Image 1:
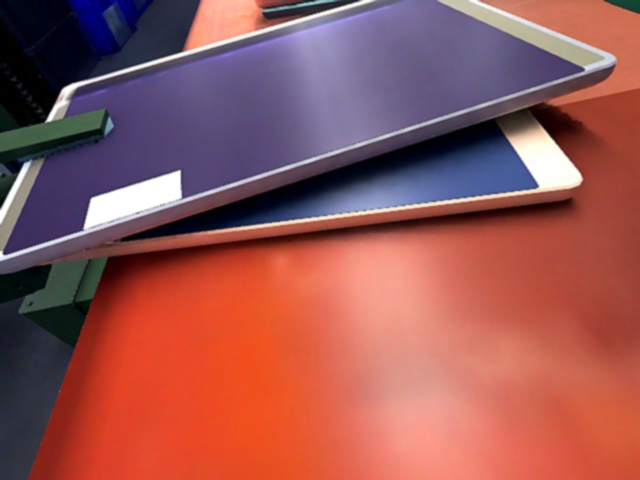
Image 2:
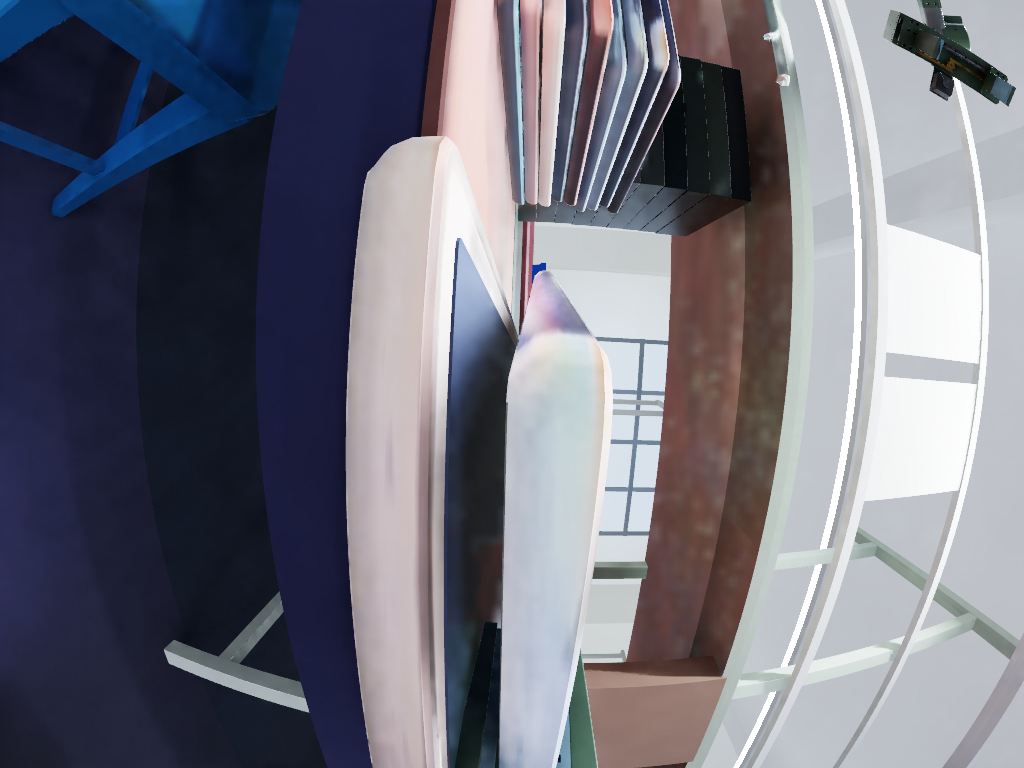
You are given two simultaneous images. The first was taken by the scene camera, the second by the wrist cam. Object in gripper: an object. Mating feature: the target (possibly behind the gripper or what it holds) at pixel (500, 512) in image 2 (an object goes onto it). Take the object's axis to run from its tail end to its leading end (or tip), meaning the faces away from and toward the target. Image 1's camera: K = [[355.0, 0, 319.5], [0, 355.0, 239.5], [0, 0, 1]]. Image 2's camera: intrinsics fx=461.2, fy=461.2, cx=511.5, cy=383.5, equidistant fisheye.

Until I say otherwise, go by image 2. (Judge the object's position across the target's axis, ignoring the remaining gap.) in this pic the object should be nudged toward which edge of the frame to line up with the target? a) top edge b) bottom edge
b

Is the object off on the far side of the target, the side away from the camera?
Yes
